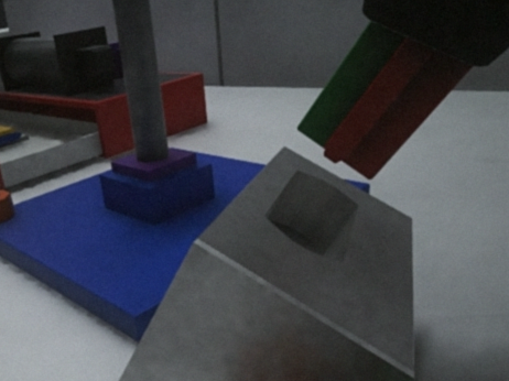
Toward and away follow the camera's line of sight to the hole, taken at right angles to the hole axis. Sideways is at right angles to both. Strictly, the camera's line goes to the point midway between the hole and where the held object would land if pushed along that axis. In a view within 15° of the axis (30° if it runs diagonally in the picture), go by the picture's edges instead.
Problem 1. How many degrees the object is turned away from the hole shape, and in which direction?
2° clockwise
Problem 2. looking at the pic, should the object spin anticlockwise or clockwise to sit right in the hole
anticlockwise
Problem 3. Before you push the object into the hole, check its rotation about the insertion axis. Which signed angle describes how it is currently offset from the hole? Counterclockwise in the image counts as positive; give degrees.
-2°
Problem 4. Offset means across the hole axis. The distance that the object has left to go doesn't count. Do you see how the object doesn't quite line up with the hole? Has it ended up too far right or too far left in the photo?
It's ended up too far left.
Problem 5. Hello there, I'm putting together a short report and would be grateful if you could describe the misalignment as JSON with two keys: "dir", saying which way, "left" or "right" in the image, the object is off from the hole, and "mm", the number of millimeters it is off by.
{"dir": "left", "mm": 4}
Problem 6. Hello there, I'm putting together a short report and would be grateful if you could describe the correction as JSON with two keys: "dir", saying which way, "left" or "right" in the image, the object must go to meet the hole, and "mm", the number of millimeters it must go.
{"dir": "right", "mm": 4}
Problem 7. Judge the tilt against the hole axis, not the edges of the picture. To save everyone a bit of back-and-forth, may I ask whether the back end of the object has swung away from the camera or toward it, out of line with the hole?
Toward
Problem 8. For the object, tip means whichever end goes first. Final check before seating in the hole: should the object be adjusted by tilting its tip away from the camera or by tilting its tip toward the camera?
It should be adjusted by tilting its tip 13° toward the camera.
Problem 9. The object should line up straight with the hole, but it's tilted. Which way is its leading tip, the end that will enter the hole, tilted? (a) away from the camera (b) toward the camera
a
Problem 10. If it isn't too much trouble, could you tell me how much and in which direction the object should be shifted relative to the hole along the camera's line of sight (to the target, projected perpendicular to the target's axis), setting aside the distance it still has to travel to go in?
2 mm toward the camera
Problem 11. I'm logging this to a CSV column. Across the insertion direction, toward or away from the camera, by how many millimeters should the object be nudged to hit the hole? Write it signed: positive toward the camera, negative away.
2
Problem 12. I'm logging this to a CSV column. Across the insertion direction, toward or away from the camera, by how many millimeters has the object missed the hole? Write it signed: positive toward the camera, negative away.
-2
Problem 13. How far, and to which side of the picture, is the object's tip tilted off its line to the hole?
5° to the left
